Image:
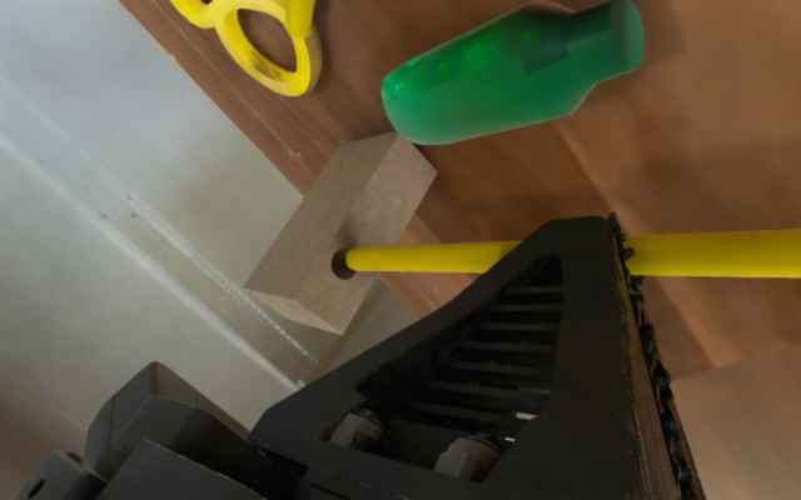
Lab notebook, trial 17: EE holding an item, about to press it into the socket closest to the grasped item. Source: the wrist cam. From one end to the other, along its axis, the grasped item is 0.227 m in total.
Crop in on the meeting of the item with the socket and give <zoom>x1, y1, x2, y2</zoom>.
<zoom>280, 190, 410, 320</zoom>
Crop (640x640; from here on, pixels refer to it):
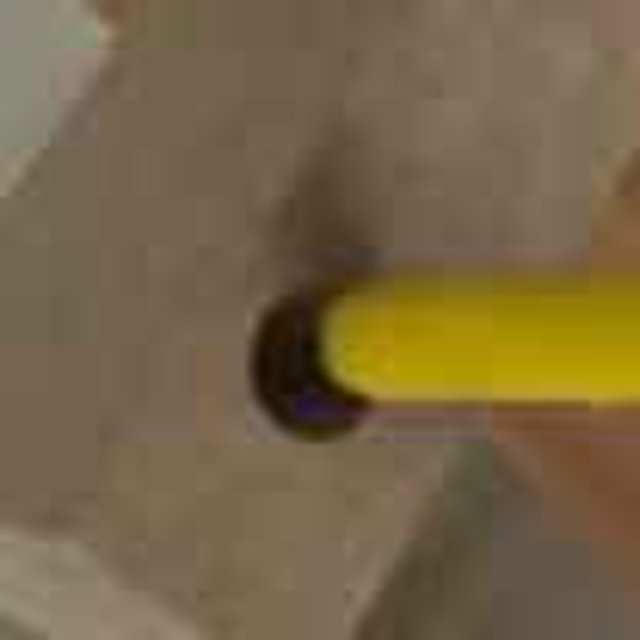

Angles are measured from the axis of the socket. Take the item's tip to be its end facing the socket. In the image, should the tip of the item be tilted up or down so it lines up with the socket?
up

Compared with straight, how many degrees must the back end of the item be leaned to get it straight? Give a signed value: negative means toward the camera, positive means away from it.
-3°

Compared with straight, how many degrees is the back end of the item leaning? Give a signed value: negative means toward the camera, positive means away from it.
+3°

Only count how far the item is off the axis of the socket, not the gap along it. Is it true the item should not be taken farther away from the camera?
Yes

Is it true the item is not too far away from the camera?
No

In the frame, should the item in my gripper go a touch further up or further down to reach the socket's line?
down

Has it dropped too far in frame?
No

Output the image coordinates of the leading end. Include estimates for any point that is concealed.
(353,340)

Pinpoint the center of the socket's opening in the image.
(317,363)

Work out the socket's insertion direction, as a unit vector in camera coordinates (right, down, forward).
[-0.62, -0.03, 0.78]

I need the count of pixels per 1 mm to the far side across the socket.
12.0

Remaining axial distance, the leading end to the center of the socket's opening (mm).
1.4 mm

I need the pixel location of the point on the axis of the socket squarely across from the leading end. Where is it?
(328,365)

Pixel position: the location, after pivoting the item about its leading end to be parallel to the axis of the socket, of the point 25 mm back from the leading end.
(572,358)

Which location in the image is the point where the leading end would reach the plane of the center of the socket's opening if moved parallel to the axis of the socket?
(342,339)
